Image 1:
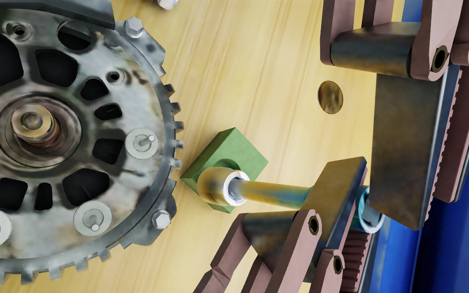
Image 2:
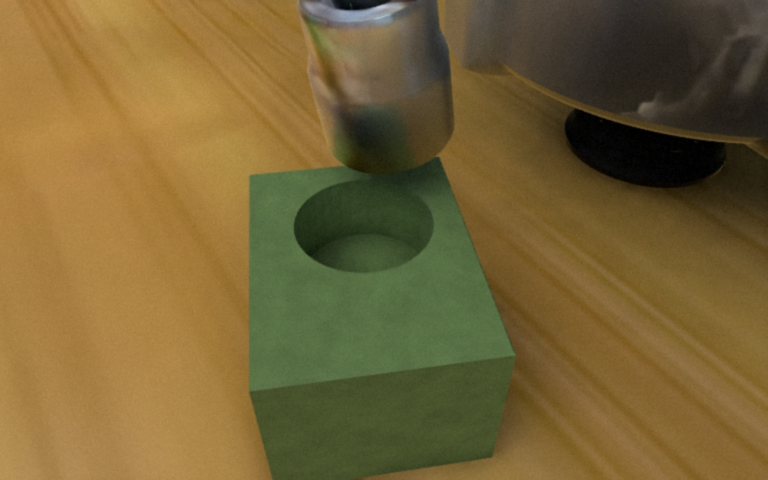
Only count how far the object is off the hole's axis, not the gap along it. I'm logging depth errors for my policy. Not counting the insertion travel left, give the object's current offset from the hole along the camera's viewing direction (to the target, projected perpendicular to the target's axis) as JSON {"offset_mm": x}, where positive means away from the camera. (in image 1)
{"offset_mm": -18.1}
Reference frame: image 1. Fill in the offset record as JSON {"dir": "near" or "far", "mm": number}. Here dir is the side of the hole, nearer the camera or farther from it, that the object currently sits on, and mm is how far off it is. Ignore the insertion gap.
{"dir": "near", "mm": 18.1}
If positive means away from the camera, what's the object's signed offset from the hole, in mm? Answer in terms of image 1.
-18.1 mm
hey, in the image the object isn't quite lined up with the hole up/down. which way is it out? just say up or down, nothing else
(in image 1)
down
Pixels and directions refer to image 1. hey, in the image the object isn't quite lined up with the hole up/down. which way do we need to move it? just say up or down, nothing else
up
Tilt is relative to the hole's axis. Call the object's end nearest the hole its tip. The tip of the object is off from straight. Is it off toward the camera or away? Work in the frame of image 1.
toward
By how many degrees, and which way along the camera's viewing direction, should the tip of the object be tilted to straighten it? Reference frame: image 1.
9.9° away from the camera
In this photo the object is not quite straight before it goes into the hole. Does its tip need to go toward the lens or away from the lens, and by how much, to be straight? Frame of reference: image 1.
Away from the lens, 9.9°
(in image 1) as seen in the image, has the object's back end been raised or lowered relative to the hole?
it's been lowered.
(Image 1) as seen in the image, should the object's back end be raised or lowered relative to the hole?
it should be raised.
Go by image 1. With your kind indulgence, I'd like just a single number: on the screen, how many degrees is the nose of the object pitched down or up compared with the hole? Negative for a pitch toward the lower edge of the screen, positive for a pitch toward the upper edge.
+2.3°
